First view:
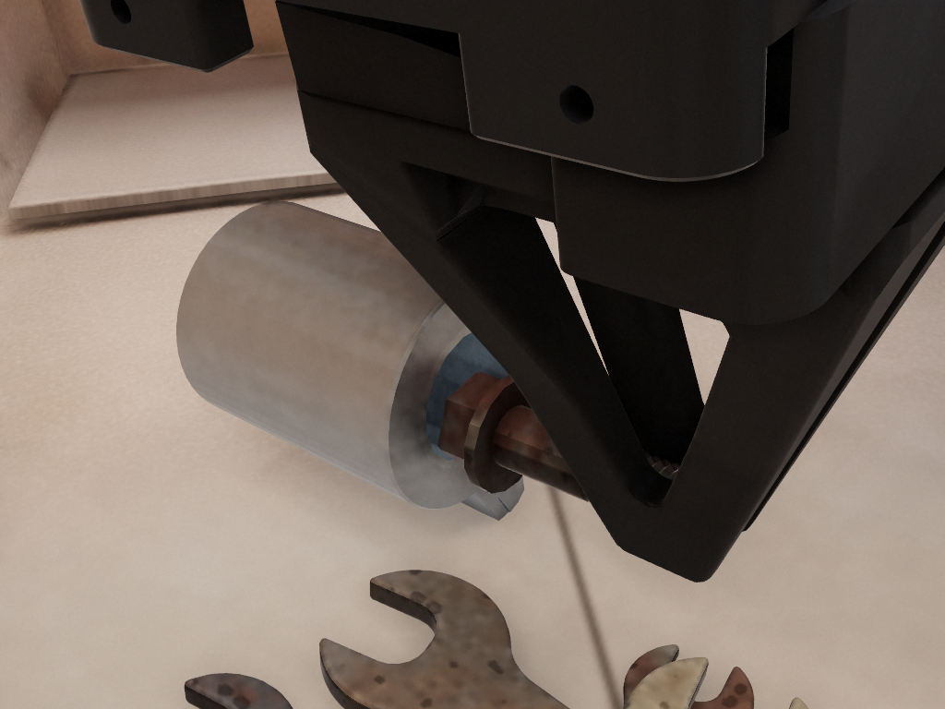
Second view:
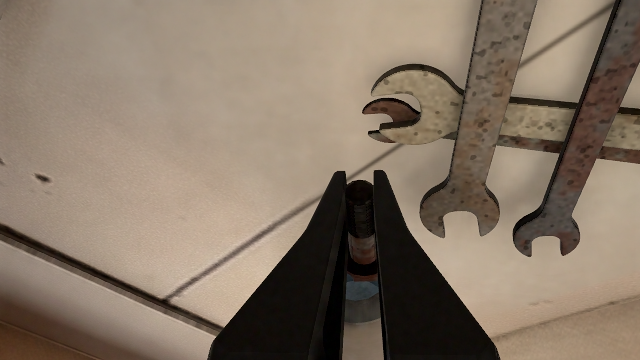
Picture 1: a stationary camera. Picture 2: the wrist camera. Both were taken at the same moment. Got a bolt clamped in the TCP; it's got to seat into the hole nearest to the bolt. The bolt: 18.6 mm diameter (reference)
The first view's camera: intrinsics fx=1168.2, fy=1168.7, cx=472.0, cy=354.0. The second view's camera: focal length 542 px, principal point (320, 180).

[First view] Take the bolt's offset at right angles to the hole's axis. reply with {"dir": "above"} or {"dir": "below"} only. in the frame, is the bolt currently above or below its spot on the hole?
{"dir": "below"}
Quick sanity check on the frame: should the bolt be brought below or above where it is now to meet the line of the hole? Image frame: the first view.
Above
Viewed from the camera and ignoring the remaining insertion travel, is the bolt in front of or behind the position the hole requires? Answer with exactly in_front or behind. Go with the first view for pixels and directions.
in_front
